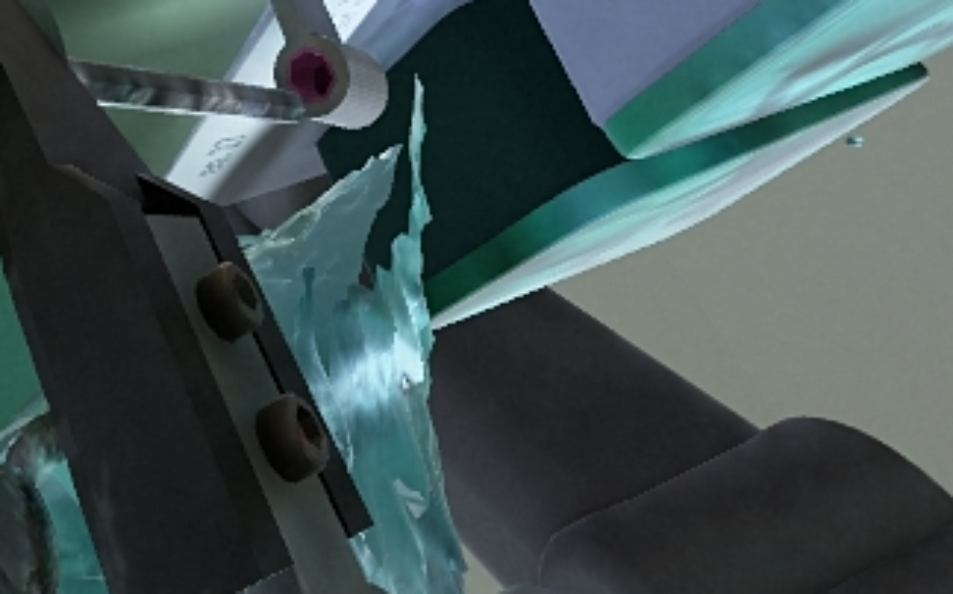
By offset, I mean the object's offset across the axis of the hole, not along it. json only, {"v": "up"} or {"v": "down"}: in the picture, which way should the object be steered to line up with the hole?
{"v": "up"}

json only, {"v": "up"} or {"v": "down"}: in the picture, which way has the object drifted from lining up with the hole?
{"v": "down"}

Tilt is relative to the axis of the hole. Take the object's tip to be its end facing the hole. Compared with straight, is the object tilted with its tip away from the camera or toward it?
It's tilted with its tip toward the camera.

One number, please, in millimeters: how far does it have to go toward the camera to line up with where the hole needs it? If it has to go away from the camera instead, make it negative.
+2 mm
